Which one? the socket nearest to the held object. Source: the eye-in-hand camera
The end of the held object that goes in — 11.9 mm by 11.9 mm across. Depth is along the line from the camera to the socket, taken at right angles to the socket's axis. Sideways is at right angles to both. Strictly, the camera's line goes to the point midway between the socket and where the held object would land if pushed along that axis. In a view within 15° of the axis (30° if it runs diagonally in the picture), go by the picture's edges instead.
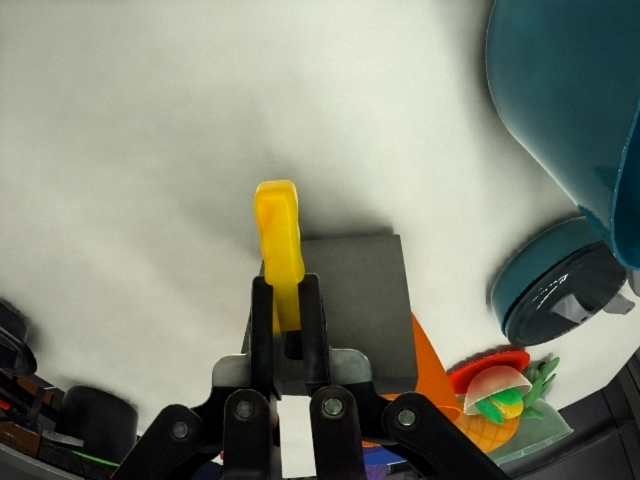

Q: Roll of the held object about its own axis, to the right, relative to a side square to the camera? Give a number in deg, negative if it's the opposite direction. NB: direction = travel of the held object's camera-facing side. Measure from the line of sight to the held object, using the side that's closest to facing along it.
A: -6
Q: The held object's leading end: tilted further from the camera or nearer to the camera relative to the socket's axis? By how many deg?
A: 10° nearer
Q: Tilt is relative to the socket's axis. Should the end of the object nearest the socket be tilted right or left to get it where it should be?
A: right
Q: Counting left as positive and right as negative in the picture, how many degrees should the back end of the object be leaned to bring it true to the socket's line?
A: 10°
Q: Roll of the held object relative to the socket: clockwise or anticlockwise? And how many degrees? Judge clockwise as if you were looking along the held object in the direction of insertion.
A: 8° anticlockwise
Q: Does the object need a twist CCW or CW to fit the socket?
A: It needs an 8° twist CW.
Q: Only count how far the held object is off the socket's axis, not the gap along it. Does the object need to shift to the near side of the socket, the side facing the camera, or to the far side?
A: near
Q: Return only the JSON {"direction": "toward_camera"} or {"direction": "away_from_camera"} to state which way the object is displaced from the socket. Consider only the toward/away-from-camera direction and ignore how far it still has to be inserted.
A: {"direction": "away_from_camera"}
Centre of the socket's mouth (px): (305, 341)
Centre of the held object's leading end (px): (291, 322)
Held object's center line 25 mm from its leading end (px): (284, 267)
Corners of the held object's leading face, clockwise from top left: (277, 313), (305, 311), (306, 332), (276, 333)
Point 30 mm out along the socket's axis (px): (287, 295)
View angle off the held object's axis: 46°
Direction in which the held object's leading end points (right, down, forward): [0.04, 0.87, 0.50]
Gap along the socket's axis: 11.1 mm
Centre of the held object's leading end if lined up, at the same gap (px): (299, 326)
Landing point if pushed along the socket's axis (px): (297, 337)
